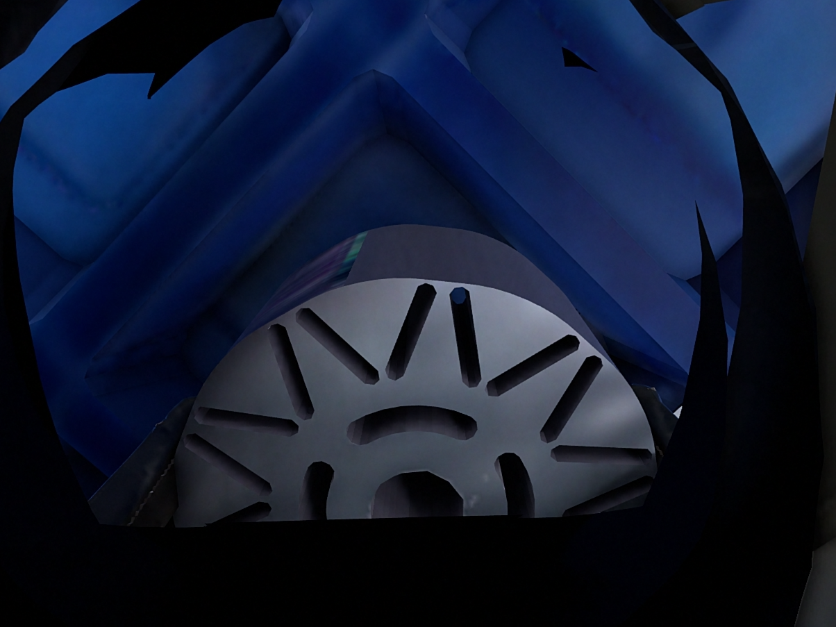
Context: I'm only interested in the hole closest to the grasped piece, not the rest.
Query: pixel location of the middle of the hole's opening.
[390, 382]
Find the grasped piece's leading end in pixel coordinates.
[419, 397]
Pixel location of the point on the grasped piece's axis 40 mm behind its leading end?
[417, 510]
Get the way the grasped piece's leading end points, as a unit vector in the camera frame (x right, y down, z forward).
[-0.01, -0.28, 0.96]
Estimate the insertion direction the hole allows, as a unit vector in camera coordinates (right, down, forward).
[-0.02, -0.14, 0.99]
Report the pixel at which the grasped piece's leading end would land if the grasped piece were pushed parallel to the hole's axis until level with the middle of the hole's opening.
[419, 379]
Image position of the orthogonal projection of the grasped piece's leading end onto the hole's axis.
[388, 400]
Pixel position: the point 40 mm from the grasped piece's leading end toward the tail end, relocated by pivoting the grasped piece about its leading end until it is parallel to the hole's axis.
[420, 474]
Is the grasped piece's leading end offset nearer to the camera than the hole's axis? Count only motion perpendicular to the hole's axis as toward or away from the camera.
Yes
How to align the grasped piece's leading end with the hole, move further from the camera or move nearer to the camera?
Further
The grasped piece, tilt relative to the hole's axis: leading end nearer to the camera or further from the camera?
Nearer
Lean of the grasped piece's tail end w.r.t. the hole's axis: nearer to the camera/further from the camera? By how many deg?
Further, 9°
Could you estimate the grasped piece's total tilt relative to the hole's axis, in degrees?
9°
